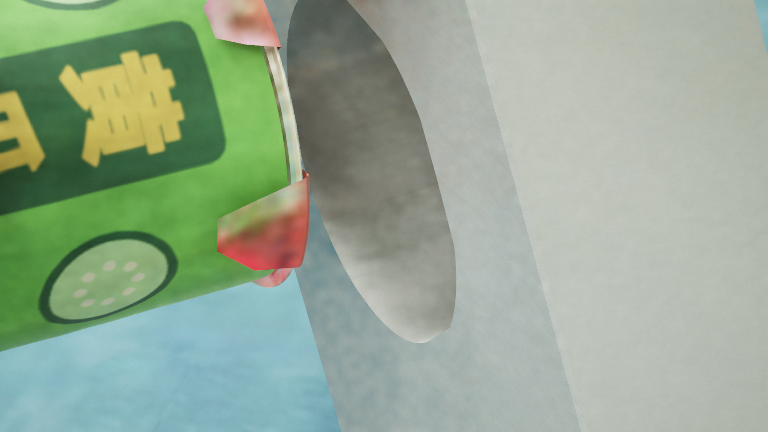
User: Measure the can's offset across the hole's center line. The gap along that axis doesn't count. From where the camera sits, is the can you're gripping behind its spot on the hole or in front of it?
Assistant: In front

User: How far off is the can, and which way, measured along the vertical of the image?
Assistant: 18.6 mm toward the top

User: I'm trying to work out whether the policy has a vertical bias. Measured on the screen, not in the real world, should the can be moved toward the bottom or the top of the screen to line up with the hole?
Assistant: Bottom

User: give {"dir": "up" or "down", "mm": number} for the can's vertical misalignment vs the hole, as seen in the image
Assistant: {"dir": "up", "mm": 18.6}

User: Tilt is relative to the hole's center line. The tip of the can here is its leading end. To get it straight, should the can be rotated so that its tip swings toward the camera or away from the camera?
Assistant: Toward the camera

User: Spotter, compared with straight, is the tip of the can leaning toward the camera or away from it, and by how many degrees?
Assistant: Away from the camera, 3°

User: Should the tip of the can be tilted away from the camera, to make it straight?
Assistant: No

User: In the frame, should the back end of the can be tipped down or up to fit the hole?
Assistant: down

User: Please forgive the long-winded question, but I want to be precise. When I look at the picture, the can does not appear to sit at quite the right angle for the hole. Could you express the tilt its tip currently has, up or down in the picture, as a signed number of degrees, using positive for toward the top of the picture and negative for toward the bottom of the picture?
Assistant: -3°

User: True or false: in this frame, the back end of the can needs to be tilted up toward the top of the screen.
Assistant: False
